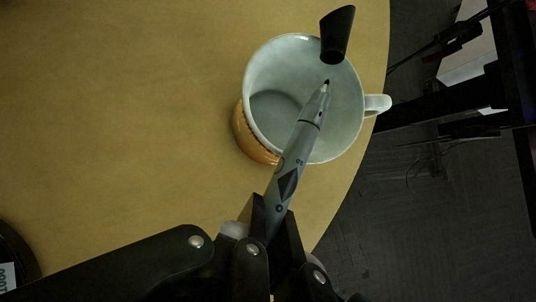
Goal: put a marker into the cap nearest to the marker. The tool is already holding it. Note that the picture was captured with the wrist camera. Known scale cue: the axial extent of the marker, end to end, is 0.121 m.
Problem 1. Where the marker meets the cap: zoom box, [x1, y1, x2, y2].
[290, 30, 400, 140]
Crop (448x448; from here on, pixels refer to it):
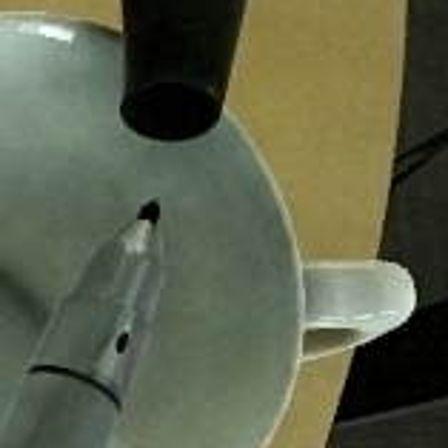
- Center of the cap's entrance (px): (169, 112)
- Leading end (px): (157, 196)
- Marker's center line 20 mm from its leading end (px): (111, 301)
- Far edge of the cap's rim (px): (163, 139)
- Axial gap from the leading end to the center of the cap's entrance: 16.3 mm
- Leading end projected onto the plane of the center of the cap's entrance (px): (177, 105)
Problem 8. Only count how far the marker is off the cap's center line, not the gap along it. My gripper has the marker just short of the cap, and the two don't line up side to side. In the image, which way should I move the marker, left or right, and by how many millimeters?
Left, 0.9 mm
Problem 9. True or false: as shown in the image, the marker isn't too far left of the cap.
True
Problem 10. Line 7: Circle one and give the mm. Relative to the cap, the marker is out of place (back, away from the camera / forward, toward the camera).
Forward, toward the camera, 1.9 mm
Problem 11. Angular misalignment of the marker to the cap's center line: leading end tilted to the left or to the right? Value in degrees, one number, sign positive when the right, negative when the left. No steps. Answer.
10
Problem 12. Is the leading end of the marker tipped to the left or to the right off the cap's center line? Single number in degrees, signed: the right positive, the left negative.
10
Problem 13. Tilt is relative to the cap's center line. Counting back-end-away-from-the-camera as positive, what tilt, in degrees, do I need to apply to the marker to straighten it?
7 degrees
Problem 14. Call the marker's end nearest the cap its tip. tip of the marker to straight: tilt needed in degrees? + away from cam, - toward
-7°
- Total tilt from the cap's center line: 12°
